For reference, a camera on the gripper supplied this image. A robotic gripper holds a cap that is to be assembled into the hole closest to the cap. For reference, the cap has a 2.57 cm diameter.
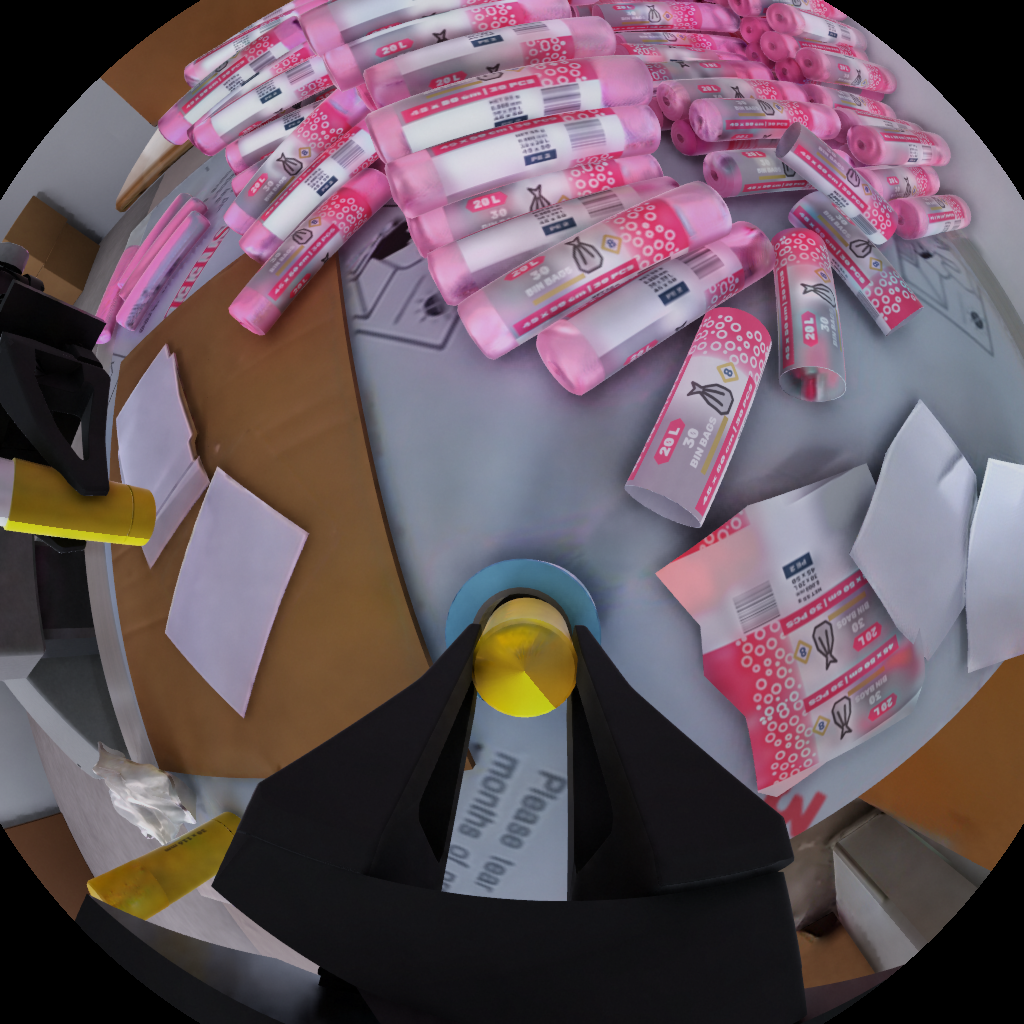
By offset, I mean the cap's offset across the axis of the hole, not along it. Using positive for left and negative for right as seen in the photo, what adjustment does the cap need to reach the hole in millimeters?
+2 mm

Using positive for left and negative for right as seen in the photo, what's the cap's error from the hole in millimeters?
-2 mm

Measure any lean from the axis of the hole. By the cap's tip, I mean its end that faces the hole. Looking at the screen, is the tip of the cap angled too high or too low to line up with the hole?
Too high

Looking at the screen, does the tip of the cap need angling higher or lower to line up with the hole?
Lower

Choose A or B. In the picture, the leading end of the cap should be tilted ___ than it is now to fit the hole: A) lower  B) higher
A

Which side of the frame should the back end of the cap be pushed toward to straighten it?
Left
